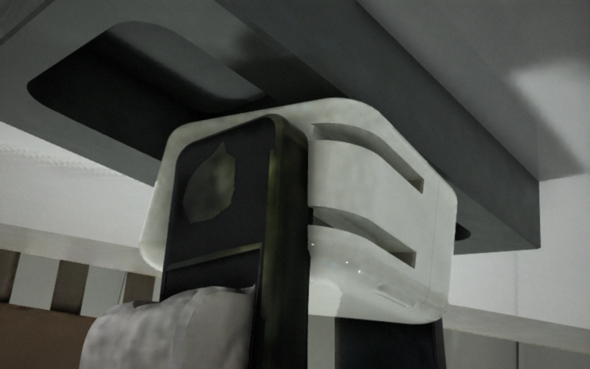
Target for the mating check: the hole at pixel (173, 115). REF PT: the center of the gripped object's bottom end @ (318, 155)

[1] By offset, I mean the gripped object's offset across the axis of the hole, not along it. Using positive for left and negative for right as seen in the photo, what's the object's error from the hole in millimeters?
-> -30 mm
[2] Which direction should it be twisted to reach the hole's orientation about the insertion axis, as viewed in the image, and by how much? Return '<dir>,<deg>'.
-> counterclockwise,7
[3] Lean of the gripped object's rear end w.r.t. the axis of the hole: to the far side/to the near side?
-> far side
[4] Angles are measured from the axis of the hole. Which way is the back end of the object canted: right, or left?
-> It's canted left.
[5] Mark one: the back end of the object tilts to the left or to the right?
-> left
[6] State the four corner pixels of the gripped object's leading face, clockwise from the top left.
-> (168, 119), (361, 83), (460, 188), (293, 197)
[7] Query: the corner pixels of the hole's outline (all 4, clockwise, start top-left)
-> (13, 91), (139, 7), (334, 139), (192, 176)
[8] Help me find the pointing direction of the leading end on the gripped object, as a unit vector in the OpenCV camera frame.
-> [0.18, -0.93, 0.33]
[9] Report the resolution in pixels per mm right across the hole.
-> 5.1
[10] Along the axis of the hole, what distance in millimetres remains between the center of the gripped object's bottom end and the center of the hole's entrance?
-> 4 mm
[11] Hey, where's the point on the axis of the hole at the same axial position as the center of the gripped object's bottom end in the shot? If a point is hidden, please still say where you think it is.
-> (168, 134)
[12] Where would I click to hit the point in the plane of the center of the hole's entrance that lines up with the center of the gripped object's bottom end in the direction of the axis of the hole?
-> (321, 135)
